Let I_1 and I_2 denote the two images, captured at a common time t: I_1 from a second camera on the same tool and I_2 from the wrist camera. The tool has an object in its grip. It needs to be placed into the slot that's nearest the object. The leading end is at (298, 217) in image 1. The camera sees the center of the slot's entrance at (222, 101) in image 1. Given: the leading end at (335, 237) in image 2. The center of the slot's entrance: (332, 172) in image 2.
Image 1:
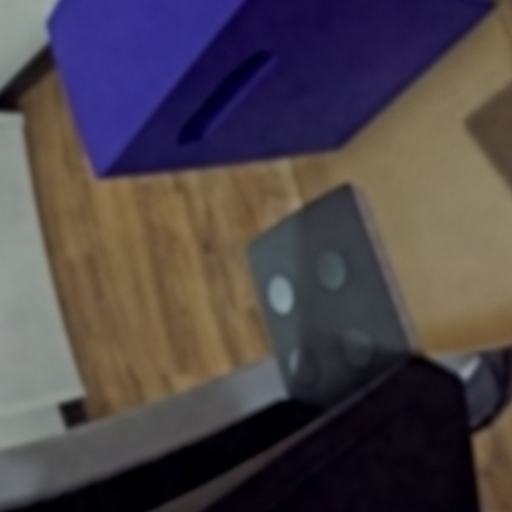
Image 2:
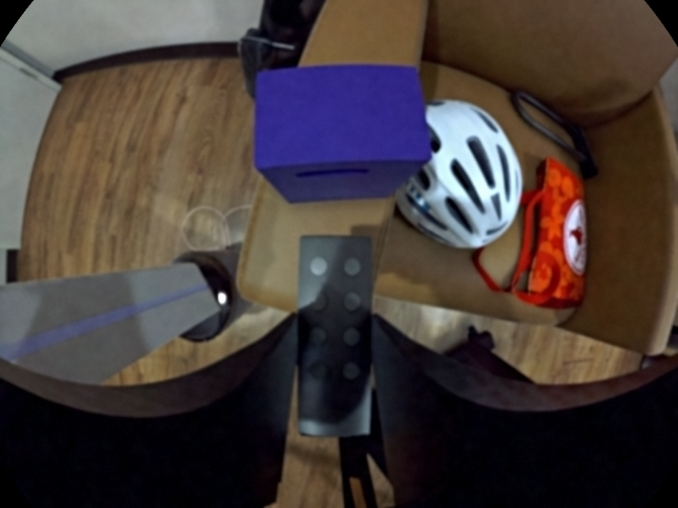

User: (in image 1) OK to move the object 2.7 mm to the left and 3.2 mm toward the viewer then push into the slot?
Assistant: No. Swing the object's rear end 11° to the right and 6° away from the viewer, pivoting on its leading end. Then make that move, and guide it straight in.
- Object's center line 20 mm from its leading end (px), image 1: (328, 311)
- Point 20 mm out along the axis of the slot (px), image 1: (264, 183)
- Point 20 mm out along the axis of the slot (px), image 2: (335, 216)
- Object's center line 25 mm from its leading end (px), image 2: (335, 292)
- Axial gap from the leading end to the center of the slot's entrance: 28.6 mm
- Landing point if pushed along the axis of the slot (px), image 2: (331, 175)
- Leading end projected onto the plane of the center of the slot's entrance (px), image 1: (236, 101)
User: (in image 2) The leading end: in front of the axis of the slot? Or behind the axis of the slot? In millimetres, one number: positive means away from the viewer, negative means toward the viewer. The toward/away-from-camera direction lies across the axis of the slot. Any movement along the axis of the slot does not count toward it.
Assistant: 4.2
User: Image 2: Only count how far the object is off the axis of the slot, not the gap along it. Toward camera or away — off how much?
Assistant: 4.2 mm away from the camera.
